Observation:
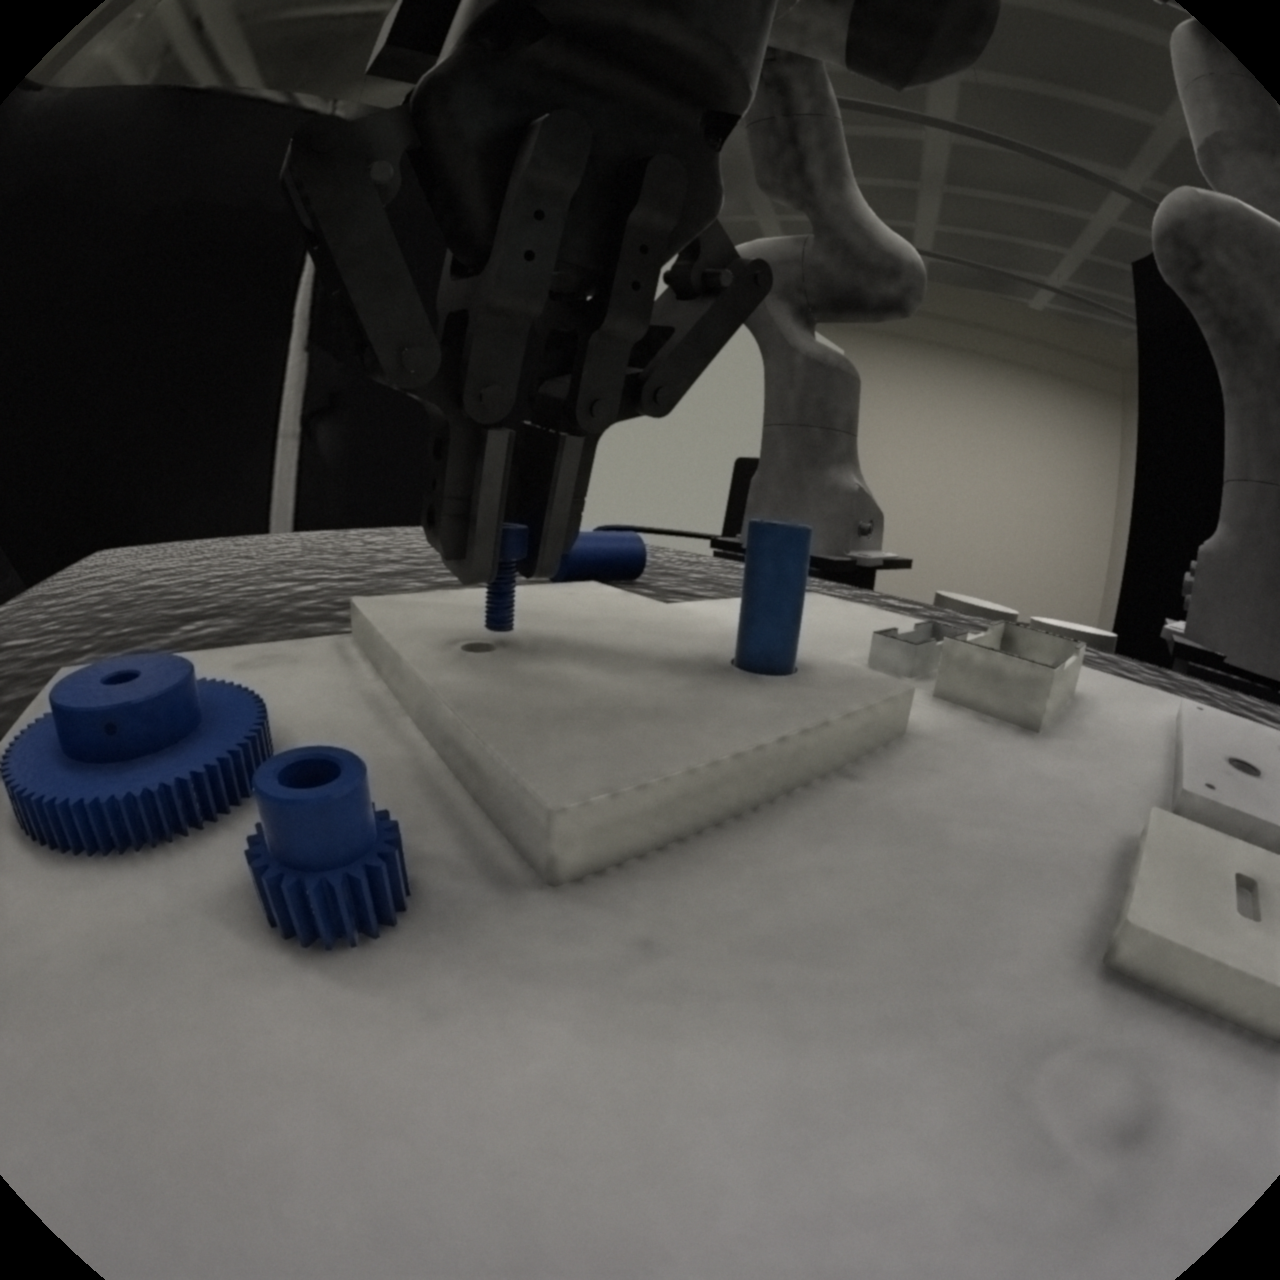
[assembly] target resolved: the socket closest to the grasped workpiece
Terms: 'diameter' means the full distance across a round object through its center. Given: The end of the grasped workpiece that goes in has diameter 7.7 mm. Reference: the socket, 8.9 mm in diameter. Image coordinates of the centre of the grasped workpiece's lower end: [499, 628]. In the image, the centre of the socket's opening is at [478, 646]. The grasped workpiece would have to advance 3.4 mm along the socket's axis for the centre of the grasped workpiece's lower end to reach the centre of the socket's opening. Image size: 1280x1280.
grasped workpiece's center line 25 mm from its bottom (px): [503, 531]
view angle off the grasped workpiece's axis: 75°
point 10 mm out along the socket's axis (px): [478, 607]
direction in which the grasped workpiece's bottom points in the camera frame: [-0.10, 0.96, 0.27]
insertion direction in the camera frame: [-0.07, 0.96, 0.26]
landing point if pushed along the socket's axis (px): [499, 641]
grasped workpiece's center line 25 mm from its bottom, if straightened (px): [501, 531]

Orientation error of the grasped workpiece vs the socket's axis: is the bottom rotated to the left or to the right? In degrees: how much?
left, 1°

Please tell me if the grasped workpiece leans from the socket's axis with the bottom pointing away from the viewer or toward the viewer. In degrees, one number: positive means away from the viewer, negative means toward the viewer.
1

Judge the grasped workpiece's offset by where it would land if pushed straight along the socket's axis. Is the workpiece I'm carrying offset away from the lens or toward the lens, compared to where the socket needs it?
It's offset away from the lens.

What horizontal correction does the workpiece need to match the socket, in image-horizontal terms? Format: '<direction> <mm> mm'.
left 5.2 mm

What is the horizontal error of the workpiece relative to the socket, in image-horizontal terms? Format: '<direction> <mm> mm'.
right 5.2 mm
